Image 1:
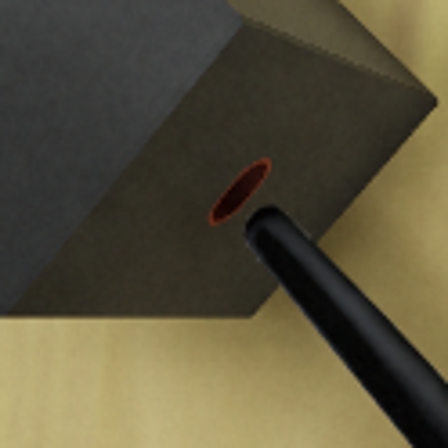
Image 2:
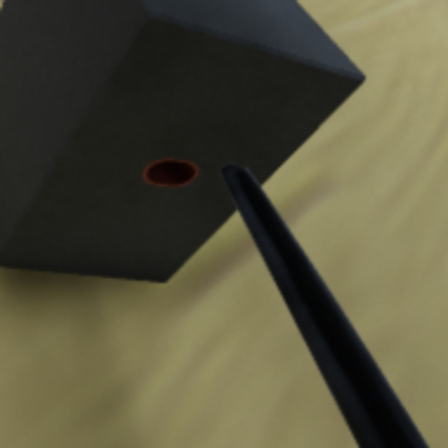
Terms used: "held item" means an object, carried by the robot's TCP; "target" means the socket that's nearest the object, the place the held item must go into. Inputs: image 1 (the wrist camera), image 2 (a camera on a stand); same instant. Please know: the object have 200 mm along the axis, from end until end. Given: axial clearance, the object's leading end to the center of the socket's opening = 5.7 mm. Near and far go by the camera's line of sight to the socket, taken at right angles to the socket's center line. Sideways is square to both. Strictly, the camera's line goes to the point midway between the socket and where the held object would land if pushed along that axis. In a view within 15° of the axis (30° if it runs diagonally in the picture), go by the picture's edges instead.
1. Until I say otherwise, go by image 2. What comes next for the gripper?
Swing the object's back end 3 degrees away from the camera, pivoting on its leading end. Move the object 7 mm left and 3 mm away from the camera. Then slide it straight in.
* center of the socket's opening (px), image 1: (239, 192)
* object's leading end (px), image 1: (253, 214)
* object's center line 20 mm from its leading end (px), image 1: (395, 380)
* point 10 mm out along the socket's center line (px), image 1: (309, 264)
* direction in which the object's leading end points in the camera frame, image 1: [-0.63, -0.74, 0.22]
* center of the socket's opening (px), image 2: (171, 173)
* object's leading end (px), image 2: (232, 167)
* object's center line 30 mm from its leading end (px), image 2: (366, 404)
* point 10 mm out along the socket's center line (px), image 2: (197, 230)
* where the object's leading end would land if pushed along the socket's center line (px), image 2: (214, 135)
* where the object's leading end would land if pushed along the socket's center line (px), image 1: (211, 171)

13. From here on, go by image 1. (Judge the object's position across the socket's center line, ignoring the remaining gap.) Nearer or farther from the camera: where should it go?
farther

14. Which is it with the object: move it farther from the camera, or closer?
Move it farther from the camera, 8 mm.

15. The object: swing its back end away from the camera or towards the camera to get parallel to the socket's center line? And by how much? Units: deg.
away, 1 degree
